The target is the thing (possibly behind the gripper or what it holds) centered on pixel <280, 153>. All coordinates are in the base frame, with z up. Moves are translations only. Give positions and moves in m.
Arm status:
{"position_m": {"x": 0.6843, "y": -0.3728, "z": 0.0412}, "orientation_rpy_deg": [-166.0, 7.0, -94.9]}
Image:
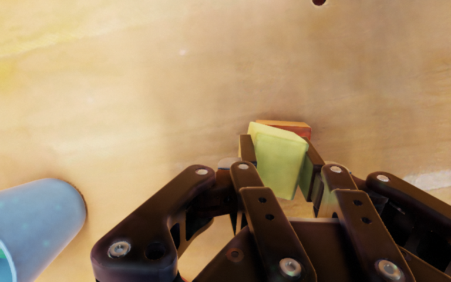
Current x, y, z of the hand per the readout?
{"x": 0.6843, "y": -0.3728, "z": 0.0412}

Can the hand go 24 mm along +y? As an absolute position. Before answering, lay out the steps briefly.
Now at {"x": 0.6843, "y": -0.3728, "z": 0.0412}
Move by {"x": 0.0000, "y": 0.0240, "z": 0.0000}
x: 0.6843 + 0.0000 = 0.6843
y: -0.3728 + 0.0240 = -0.3488
z: 0.0412 + 0.0000 = 0.0412
So: {"x": 0.6843, "y": -0.3488, "z": 0.0412}
